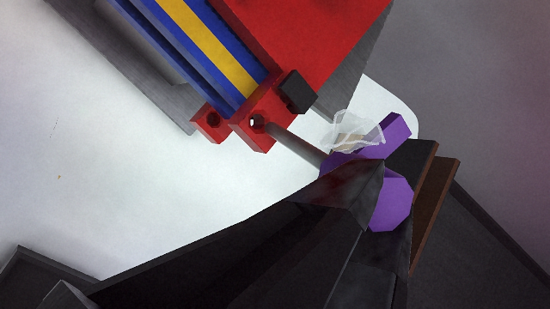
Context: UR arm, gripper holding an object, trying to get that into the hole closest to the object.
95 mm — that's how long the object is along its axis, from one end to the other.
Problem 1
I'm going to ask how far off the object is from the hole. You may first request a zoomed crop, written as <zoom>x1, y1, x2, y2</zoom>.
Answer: <zoom>220, 70, 320, 170</zoom>
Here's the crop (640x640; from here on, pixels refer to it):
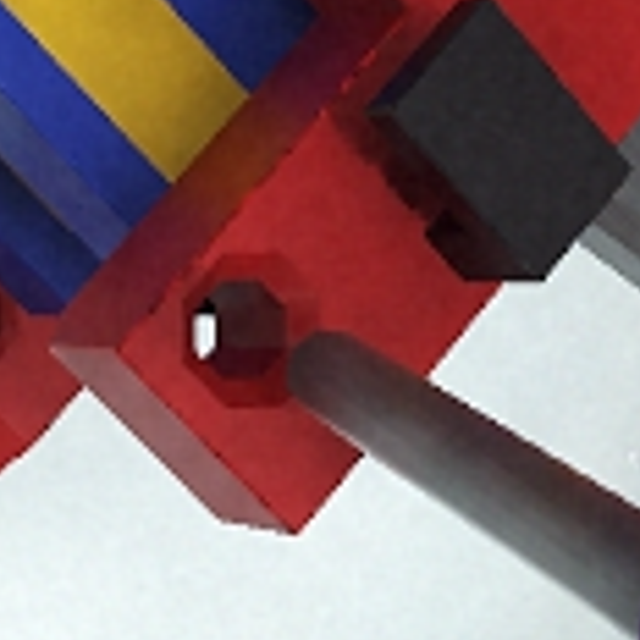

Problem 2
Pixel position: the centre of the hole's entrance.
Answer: (253, 330)

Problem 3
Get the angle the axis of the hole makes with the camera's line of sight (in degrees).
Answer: 27

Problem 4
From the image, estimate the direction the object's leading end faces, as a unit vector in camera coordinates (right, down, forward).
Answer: [-0.36, -0.29, 0.89]

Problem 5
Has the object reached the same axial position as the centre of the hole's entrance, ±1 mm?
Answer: Yes

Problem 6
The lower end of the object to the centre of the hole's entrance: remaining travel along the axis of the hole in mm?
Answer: 0.6 mm

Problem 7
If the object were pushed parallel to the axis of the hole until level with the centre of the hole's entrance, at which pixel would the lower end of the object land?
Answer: (299, 355)

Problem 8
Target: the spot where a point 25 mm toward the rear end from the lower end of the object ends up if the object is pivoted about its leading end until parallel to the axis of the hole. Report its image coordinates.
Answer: (481, 368)

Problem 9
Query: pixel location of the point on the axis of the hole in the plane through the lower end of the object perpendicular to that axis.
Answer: (257, 330)

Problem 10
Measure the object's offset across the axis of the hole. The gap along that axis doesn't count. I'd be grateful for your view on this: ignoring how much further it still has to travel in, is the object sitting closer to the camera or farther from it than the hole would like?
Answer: farther

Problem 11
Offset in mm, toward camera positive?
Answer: -4.0 mm

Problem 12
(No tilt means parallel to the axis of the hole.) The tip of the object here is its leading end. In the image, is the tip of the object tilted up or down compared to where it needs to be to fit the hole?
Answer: up

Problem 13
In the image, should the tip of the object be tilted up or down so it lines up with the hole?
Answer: down

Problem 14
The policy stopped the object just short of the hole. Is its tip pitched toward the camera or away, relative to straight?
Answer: Its tip is pitched away from the camera.

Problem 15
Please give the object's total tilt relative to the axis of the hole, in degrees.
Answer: 13
